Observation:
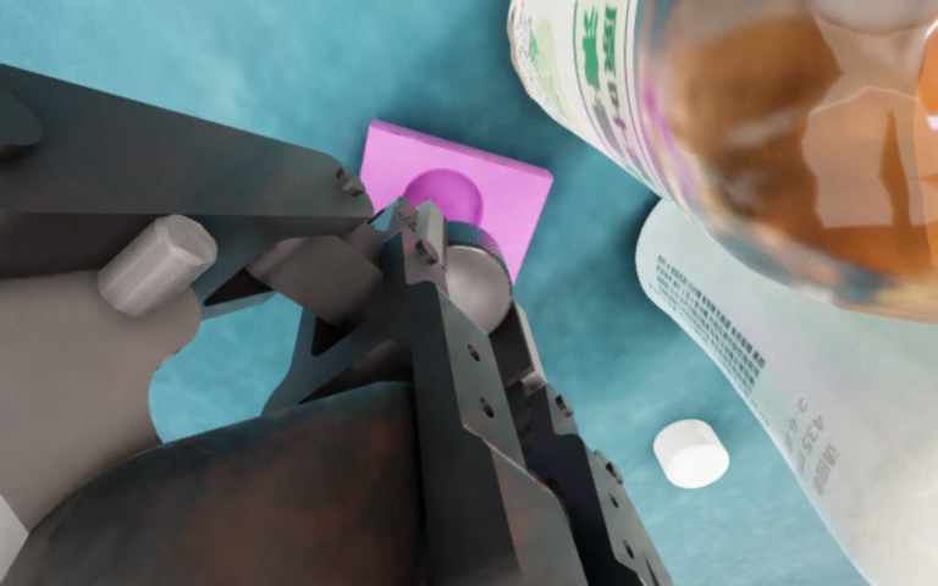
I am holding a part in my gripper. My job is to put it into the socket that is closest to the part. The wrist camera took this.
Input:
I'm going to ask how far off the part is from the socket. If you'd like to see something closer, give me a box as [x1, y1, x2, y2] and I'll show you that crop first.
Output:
[350, 160, 600, 410]
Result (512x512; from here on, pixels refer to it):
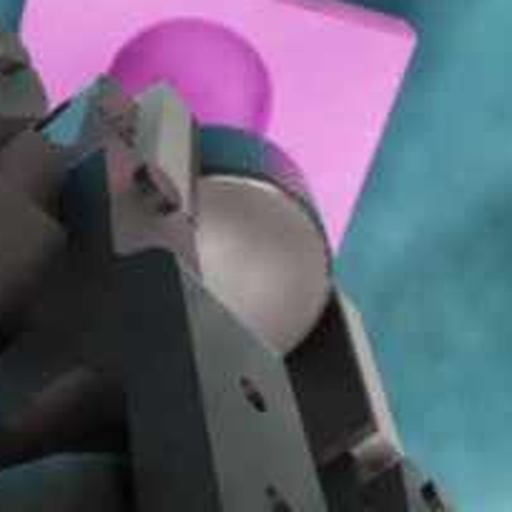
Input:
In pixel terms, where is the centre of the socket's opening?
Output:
x=188, y=102
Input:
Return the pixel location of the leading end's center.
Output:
x=211, y=226
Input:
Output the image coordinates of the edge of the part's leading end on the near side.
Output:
x=211, y=123
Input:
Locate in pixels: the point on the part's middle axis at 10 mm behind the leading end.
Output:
x=214, y=256
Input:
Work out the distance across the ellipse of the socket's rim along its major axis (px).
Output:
171
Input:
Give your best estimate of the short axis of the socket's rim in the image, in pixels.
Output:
162
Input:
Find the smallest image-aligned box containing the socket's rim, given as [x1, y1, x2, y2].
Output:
[102, 17, 273, 180]
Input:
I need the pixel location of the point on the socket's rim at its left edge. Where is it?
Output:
x=102, y=101
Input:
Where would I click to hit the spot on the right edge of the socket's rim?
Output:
x=273, y=103
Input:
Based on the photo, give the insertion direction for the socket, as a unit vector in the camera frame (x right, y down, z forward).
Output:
[-0.04, -0.48, 0.88]
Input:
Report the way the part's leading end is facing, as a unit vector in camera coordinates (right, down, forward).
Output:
[-0.07, -0.45, 0.89]
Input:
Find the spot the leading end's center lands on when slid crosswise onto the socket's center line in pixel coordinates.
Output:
x=185, y=218
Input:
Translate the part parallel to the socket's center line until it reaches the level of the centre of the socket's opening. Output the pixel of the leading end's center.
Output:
x=208, y=108
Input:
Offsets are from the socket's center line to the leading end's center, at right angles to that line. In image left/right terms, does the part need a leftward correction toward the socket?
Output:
Yes
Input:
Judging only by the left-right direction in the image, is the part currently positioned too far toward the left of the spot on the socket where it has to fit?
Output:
No
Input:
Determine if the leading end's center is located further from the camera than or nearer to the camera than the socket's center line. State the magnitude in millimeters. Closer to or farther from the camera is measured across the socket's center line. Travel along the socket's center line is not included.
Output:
1 mm further
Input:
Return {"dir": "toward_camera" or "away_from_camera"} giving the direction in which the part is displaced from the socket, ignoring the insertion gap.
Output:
{"dir": "away_from_camera"}
